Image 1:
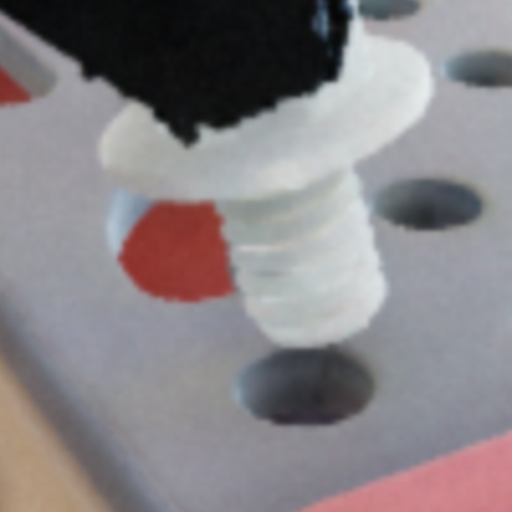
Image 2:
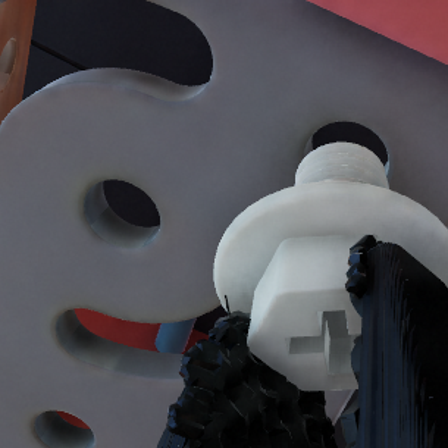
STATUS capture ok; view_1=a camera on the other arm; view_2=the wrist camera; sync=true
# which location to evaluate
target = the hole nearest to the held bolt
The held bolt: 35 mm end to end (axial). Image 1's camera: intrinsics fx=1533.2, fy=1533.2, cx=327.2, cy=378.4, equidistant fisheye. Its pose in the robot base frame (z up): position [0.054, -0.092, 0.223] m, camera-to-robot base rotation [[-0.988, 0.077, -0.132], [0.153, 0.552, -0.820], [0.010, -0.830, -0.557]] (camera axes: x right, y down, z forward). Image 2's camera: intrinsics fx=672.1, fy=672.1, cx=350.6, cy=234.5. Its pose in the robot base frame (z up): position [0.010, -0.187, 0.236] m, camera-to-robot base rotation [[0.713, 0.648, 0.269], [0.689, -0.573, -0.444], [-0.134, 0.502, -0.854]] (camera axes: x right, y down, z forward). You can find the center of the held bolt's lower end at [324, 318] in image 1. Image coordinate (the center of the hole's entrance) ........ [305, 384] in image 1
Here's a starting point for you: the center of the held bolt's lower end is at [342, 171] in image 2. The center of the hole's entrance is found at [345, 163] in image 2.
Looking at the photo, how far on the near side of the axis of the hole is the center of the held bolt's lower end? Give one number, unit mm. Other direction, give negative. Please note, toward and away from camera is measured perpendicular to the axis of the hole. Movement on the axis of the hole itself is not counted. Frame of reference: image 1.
2.8
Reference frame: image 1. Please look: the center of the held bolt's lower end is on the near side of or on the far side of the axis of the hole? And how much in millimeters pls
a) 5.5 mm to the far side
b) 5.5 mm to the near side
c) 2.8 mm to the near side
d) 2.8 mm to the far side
c
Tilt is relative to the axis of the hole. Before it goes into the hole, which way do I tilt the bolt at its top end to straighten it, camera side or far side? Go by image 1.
Camera side
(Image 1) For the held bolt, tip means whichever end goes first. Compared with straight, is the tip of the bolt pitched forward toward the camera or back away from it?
The tip is pitched forward toward the camera.
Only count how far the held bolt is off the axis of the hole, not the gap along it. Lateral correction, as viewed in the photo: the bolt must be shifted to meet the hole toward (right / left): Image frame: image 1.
Left
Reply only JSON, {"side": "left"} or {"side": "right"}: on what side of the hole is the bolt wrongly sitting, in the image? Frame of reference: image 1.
{"side": "right"}
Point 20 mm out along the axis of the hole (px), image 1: [306, 227]
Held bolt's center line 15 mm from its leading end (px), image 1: [290, 195]
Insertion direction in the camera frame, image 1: [-0.01, 0.83, 0.56]
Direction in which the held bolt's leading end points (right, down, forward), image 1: [0.23, 0.83, 0.51]
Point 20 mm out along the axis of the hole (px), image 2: [327, 216]
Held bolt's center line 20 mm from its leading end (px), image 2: [339, 256]
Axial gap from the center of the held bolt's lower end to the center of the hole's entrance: 10.4 mm
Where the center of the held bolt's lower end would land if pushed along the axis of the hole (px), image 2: [351, 146]
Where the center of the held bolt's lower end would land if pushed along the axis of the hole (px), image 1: [323, 398]
